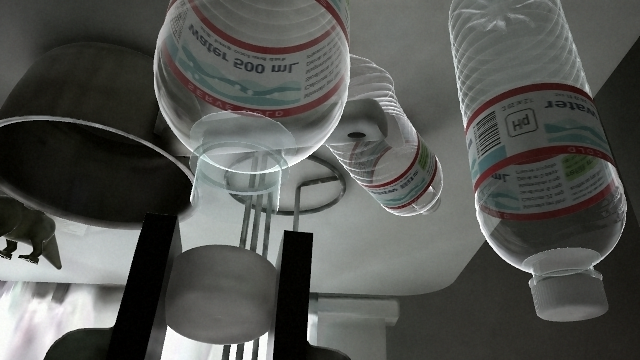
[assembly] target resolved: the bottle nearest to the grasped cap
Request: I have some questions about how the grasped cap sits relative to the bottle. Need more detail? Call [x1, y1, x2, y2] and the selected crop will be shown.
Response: [60, 60, 360, 360]
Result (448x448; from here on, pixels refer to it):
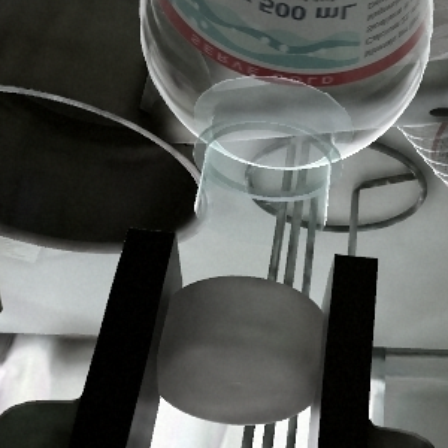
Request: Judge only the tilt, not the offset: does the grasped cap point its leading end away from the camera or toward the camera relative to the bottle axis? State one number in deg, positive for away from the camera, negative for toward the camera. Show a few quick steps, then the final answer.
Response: If it were straight, the grasped cap would be seen about 71° from end-on
It's seen about 56° from end-on
Its back end leans 71 - 56 = 15° toward the camera, so its leading end points away from the camera
Answer: 15
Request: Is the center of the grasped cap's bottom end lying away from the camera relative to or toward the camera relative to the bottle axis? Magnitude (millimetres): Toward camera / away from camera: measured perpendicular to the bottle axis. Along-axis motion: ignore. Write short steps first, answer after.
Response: Leading end at x=245, y=327, bottle at x=268, y=166
Gap along the axis ≈ 32.1 mm
Pushed straight on, it lands at x=269, y=166
Its miss has a component of 0.1 px away from the camera
Scale that way ≈ 2.75 px/mm
Offset = 0.1 / 2.75 = 0.0 mm
Answer: 0.0 mm
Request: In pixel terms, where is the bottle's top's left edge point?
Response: x=192, y=155
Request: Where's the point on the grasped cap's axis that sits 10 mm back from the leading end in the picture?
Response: x=237, y=380
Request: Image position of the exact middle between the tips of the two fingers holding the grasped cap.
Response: x=254, y=265
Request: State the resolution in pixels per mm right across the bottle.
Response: 5.3
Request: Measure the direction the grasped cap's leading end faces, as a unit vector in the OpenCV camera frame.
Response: [-0.01, -0.69, 0.72]
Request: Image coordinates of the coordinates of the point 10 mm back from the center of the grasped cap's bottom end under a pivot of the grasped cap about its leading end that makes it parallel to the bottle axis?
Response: x=237, y=386
